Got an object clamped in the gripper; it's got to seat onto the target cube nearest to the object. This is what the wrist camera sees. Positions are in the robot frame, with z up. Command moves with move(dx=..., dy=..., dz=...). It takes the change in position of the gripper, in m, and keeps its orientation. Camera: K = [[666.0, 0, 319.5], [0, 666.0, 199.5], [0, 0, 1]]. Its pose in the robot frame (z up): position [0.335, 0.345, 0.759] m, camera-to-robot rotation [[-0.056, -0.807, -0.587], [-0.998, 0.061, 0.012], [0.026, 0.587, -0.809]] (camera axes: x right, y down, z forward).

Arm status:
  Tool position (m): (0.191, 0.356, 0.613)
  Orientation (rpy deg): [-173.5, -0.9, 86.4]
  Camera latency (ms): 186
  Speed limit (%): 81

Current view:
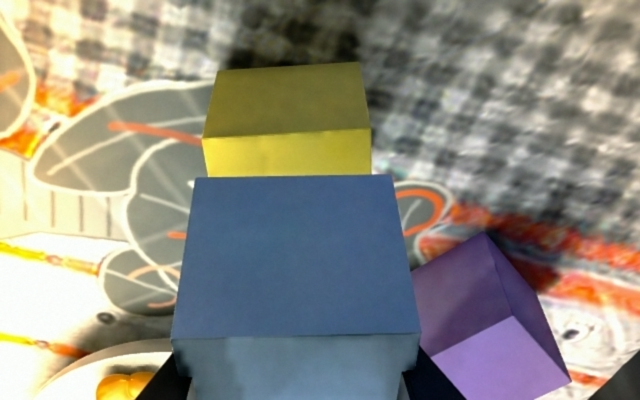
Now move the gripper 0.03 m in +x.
move(dx=0.030, dy=0.000, dz=0.000)
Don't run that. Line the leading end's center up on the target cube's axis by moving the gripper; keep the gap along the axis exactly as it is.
move(dx=-0.009, dy=0.002, dz=0.000)
